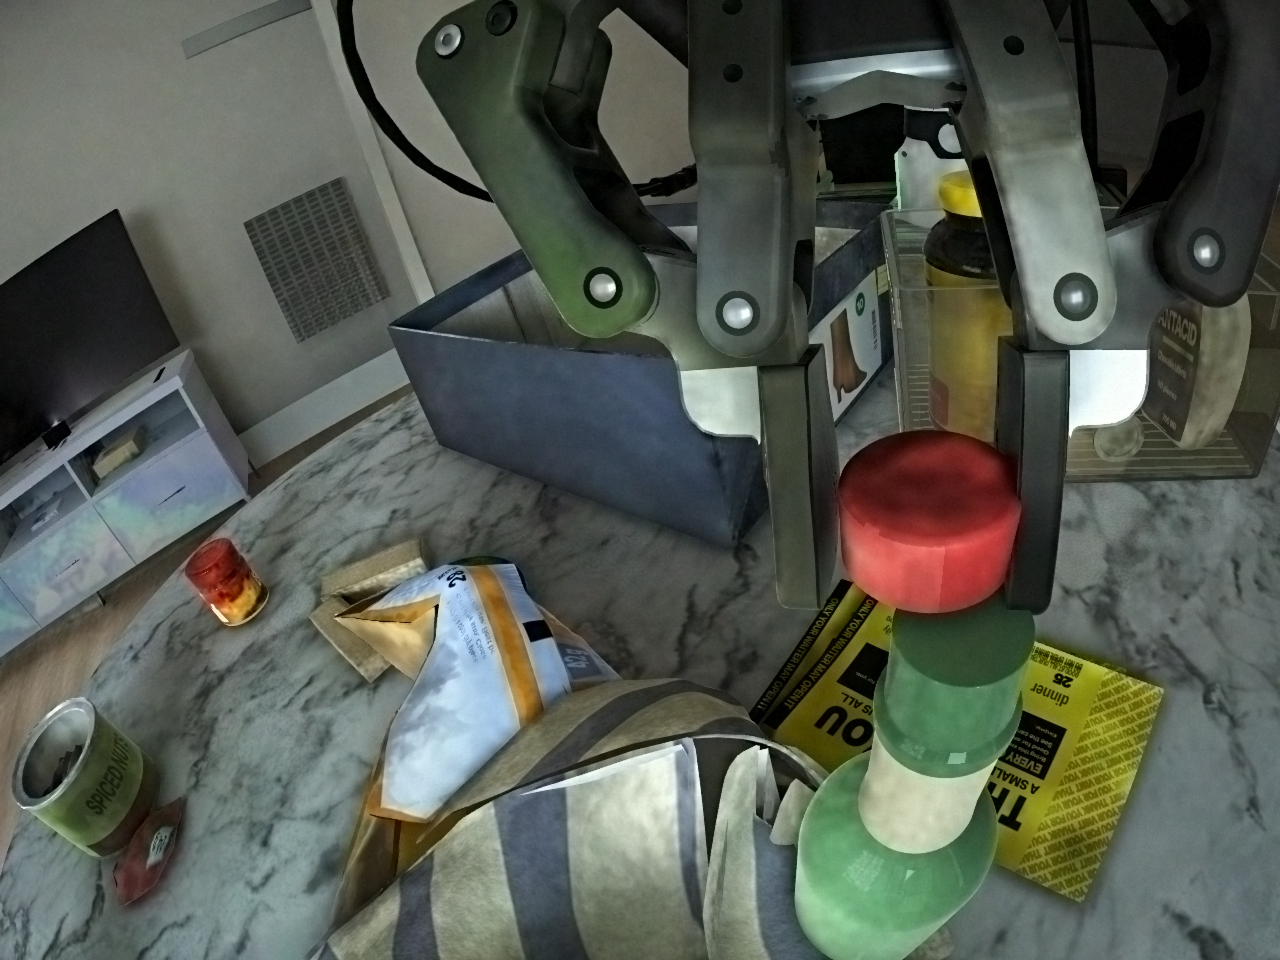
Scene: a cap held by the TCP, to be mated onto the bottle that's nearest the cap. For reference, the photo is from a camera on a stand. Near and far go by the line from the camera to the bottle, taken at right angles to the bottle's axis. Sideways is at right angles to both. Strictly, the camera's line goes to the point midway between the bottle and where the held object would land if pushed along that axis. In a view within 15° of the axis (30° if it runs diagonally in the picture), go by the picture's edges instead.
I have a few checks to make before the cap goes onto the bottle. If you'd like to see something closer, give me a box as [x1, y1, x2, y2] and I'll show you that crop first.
[770, 360, 1170, 760]
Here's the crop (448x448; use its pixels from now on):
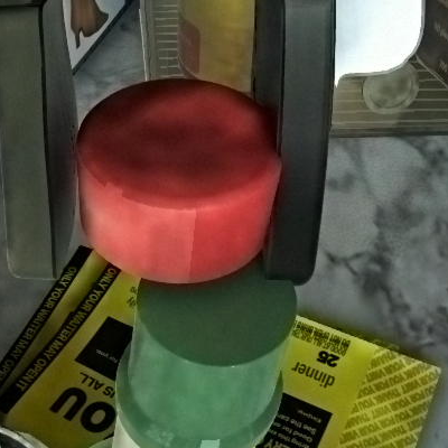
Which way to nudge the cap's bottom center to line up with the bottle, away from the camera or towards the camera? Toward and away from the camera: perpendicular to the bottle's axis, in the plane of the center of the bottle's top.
Towards
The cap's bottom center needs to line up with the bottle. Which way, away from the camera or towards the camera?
Towards
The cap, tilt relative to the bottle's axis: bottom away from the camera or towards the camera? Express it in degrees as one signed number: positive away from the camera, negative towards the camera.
0
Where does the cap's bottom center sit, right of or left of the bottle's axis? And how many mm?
Left, 7 mm
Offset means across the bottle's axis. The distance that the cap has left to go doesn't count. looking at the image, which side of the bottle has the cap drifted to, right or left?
left
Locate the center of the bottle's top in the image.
[218, 296]
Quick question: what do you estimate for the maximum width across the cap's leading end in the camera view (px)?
192 px
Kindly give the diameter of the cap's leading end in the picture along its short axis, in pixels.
135 px
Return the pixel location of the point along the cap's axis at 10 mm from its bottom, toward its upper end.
[179, 152]
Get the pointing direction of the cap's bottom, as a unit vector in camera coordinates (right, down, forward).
[0.24, 0.78, 0.57]
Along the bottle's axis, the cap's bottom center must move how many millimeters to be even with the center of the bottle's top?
3 mm
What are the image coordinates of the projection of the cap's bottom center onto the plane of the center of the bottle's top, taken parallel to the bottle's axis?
[175, 226]
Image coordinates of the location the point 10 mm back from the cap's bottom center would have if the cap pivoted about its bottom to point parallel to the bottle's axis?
[179, 152]
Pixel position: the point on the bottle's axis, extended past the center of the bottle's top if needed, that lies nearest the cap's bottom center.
[220, 281]
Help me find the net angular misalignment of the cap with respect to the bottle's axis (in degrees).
0 deg
